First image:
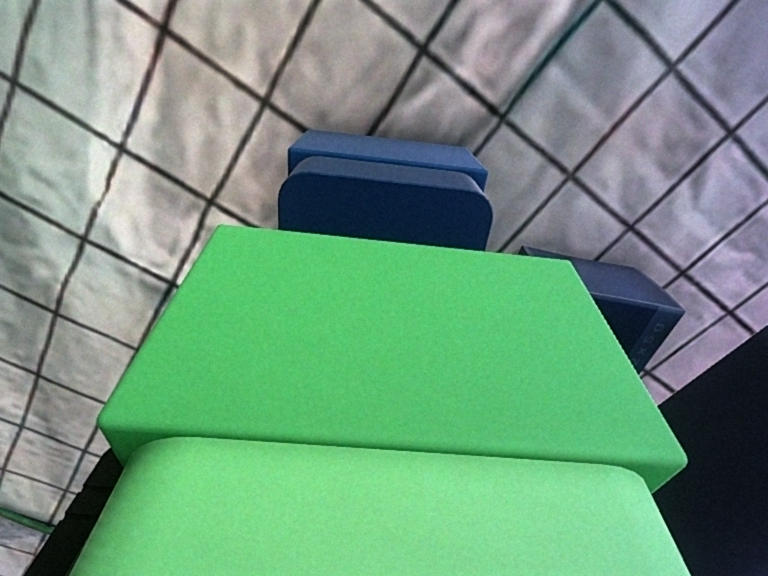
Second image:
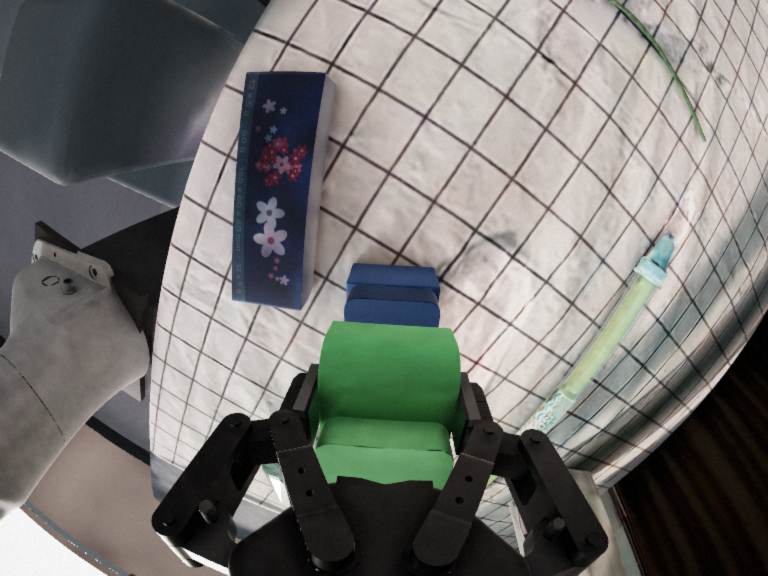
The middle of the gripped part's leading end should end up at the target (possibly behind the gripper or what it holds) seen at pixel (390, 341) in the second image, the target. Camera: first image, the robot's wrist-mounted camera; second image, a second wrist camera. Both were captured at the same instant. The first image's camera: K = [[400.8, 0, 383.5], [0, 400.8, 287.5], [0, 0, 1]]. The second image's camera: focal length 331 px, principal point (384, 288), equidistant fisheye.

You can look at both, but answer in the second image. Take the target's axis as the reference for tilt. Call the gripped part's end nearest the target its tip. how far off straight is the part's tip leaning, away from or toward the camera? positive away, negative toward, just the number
+10°
